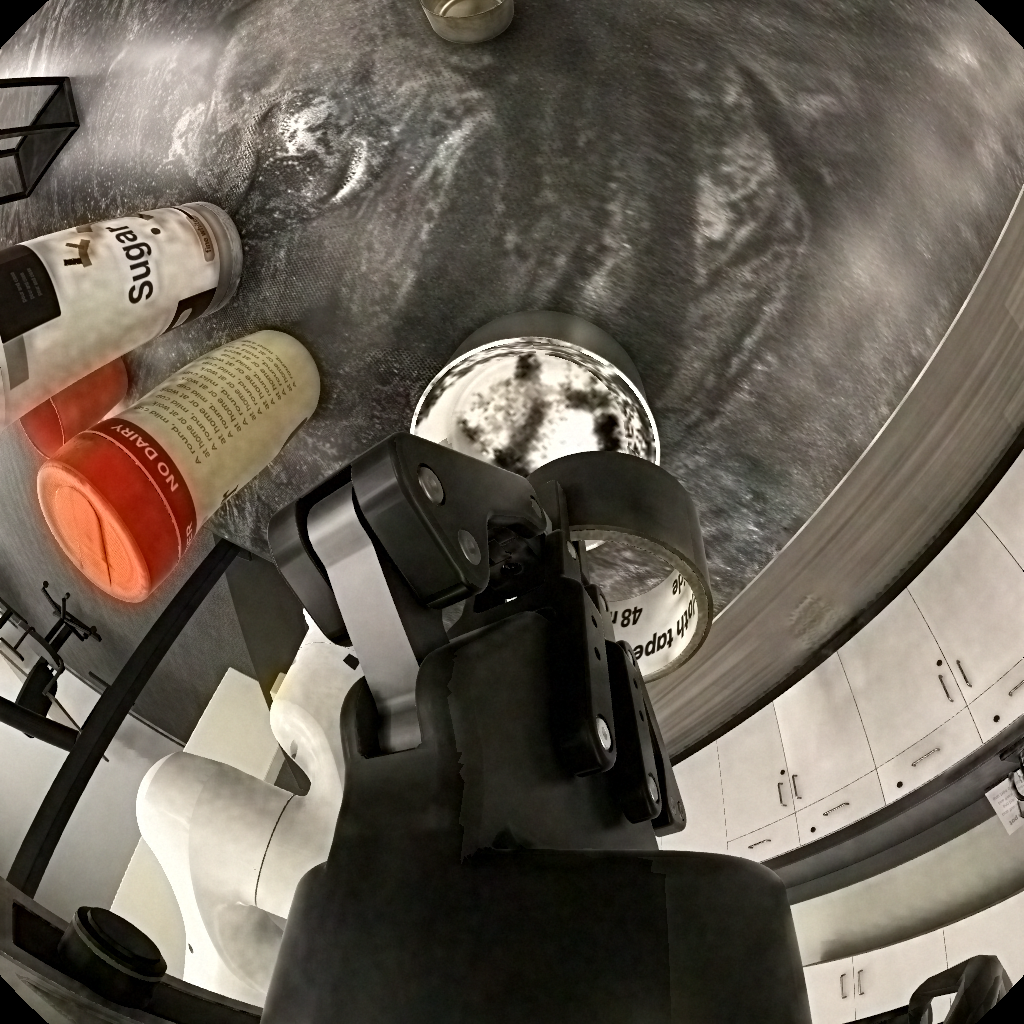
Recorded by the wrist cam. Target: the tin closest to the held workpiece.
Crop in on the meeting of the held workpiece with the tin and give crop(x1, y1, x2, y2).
crop(340, 140, 900, 700)
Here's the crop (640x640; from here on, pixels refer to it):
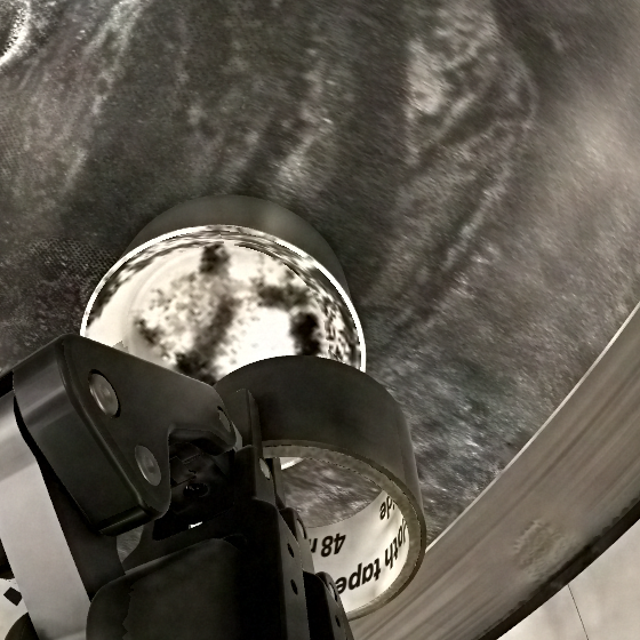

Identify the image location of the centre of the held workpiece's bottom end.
(298, 456)

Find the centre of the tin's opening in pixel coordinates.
(220, 368)

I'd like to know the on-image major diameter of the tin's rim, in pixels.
277 px

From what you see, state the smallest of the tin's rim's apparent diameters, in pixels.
241 px

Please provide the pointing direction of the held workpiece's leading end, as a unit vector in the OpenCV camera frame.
[0.19, -0.57, 0.80]

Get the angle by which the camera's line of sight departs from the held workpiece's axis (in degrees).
38°

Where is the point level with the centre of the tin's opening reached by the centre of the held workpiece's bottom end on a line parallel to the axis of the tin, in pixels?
(297, 416)

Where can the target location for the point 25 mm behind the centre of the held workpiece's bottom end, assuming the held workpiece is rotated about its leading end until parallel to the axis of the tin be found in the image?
(299, 501)

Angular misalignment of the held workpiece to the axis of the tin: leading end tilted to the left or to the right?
Right

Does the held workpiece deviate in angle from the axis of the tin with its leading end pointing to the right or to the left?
Right

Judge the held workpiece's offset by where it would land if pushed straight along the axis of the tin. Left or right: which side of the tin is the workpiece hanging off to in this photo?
right

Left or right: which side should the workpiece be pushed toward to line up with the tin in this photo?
left

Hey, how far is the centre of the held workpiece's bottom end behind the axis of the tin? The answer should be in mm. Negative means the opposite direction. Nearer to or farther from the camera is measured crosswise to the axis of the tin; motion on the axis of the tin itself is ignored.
21.3

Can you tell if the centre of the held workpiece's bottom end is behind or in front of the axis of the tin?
Behind
